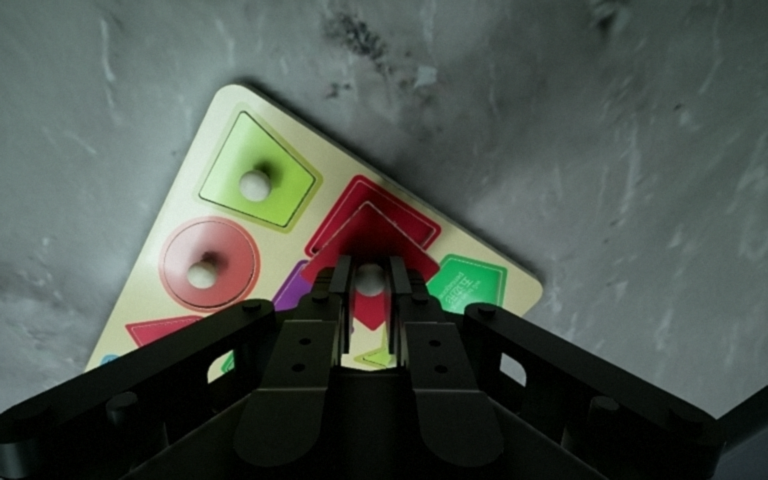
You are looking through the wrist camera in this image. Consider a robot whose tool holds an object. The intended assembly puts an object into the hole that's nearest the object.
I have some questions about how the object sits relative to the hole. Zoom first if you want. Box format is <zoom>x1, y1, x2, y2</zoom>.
<zoom>260, 110, 510, 360</zoom>
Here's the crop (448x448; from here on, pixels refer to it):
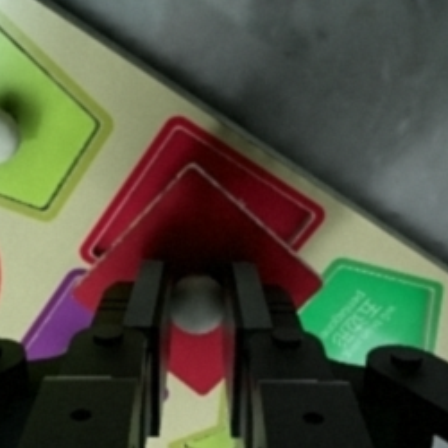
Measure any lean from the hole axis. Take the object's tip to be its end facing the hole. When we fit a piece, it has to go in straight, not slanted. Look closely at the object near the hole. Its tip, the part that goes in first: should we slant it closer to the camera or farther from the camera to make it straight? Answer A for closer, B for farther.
A
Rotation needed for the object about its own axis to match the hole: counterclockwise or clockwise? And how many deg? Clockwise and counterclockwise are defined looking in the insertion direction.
Counterclockwise, 8°
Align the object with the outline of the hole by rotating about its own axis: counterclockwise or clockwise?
Counterclockwise
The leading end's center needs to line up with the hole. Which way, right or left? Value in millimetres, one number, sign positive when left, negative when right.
-1
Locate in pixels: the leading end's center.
[197, 283]
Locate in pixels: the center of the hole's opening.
[201, 234]
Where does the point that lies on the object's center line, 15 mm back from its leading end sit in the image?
[197, 313]
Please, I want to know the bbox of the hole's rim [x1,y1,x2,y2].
[88, 125, 316, 327]
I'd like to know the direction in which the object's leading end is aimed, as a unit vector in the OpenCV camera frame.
[-0.03, -0.36, 0.93]
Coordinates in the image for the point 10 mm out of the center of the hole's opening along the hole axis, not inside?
[200, 252]
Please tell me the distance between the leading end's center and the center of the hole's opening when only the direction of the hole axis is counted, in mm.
24 mm
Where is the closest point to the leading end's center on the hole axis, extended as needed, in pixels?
[200, 282]
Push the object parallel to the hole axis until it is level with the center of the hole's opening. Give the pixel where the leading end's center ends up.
[198, 235]
